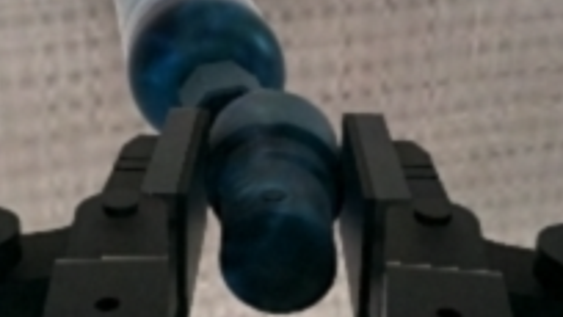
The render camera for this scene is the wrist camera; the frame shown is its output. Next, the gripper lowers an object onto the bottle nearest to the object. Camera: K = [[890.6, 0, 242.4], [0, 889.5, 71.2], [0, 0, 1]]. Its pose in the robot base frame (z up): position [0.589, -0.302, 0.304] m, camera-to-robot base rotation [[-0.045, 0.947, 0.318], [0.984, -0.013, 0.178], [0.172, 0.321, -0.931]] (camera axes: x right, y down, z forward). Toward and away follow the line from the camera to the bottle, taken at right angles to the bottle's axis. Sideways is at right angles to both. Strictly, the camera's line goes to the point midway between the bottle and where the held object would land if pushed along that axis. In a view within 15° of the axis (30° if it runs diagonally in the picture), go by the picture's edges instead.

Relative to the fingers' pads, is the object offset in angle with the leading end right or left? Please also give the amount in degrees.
0.4 deg right
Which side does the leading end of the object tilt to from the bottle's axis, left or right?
right
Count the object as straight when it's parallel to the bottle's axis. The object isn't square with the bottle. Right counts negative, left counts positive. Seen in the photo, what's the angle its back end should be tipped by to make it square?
-11.1°
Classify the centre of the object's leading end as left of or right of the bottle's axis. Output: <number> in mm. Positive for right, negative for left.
5.9
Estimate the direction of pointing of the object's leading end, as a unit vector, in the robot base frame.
[0.00, 0.21, -0.98]
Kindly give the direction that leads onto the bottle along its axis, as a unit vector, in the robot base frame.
[0.00, 0.00, -1.00]
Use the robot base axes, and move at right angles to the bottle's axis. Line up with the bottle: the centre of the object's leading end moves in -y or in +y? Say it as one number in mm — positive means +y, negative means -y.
-5.1
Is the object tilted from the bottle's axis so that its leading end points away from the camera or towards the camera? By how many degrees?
5.4 deg away
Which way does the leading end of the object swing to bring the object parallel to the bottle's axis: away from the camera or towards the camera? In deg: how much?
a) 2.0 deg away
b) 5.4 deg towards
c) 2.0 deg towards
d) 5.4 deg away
b
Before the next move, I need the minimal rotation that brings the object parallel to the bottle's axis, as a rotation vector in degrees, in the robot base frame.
[-12, 0, 0]
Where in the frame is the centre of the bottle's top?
(231, 128)
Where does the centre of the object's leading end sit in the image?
(273, 148)
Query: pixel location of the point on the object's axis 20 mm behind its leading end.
(272, 195)
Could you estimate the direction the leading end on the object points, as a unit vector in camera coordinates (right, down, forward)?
[0.04, -0.32, 0.95]
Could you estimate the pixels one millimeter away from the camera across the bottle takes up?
4.4
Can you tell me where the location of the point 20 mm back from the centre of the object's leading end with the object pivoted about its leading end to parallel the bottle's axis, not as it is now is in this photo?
(298, 196)
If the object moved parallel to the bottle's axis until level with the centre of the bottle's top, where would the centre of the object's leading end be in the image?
(256, 113)
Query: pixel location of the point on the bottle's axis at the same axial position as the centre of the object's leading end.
(246, 163)
